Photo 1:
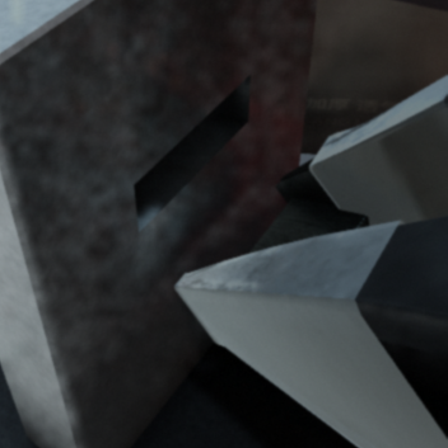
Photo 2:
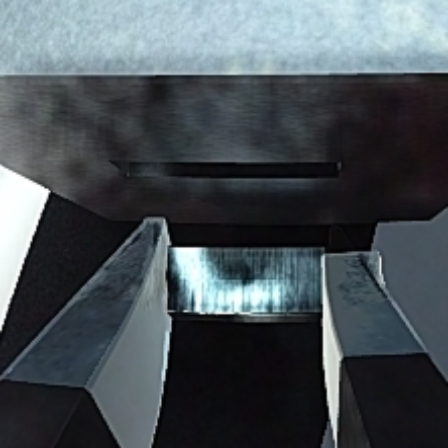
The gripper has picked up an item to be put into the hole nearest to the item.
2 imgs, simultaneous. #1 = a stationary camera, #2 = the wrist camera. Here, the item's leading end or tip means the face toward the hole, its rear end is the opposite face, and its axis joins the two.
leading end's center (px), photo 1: (253, 261)
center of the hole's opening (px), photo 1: (197, 150)
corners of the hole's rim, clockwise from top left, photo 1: (133, 185), (250, 74), (248, 121), (138, 233)
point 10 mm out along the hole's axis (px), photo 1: (257, 171)
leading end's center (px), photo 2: (242, 250)
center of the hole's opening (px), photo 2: (226, 170)
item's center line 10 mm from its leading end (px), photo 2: (240, 304)
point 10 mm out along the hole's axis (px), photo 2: (224, 236)
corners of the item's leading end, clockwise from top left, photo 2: (158, 244), (324, 244), (324, 254), (166, 254)
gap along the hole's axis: 10.2 mm
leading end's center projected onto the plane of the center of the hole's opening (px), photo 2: (243, 195)
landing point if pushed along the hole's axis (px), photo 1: (199, 235)
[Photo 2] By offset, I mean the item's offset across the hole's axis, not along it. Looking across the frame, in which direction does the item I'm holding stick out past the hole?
To the right.
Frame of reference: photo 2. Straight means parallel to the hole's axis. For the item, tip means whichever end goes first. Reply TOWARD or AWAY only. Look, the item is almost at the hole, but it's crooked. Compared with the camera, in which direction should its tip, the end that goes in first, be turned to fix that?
TOWARD
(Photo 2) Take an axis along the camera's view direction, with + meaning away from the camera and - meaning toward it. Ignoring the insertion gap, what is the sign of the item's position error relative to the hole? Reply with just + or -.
+
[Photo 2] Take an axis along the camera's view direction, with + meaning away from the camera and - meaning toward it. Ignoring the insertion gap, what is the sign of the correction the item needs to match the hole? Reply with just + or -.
-
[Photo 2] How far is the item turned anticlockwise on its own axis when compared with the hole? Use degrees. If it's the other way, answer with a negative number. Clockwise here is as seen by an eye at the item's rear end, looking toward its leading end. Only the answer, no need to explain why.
1
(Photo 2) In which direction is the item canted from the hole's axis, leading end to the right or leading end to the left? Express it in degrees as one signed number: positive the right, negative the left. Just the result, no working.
1
